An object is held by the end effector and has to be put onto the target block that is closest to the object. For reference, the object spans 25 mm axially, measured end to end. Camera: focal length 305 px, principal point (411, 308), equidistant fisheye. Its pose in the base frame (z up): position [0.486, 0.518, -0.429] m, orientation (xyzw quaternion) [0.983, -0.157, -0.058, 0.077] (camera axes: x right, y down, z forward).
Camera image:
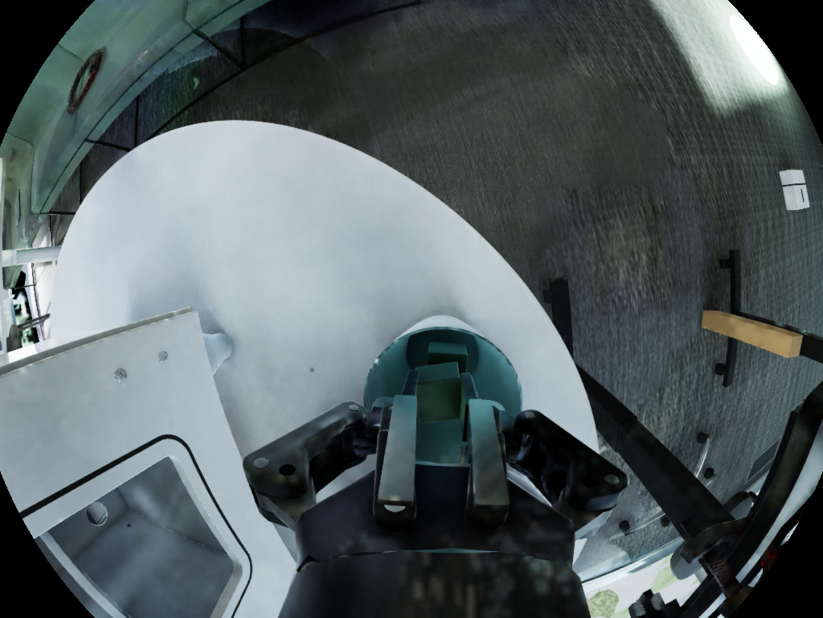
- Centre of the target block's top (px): (446, 372)
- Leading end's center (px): (439, 382)
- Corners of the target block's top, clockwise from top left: (427, 352), (468, 355), (463, 391), (425, 388)
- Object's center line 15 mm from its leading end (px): (439, 393)
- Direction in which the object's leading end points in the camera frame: [0.09, -0.18, 0.98]
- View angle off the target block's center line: 22°
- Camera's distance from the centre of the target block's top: 19.8 cm
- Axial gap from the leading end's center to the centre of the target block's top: 10.9 mm
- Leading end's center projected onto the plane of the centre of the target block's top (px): (439, 376)
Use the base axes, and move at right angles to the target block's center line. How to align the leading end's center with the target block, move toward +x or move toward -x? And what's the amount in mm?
+x, 5.1 mm
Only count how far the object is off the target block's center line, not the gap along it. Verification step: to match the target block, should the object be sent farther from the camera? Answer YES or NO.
NO
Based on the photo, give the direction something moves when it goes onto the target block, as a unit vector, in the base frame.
[0.00, 0.00, -1.00]
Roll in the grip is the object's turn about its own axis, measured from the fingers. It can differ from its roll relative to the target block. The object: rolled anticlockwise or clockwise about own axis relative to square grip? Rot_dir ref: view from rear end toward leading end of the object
Anticlockwise
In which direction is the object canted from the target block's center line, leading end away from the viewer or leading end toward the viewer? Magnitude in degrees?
Toward, 1°
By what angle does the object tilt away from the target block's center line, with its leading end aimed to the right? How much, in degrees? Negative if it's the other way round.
0
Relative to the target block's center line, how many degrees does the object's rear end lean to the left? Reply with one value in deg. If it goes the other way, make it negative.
0
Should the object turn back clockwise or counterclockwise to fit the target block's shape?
clockwise
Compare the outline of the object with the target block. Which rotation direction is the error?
Counterclockwise
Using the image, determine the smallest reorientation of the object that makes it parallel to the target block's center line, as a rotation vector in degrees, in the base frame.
[-1, 0, 0]
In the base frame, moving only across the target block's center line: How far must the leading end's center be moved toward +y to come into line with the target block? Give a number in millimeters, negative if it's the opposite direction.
1.2
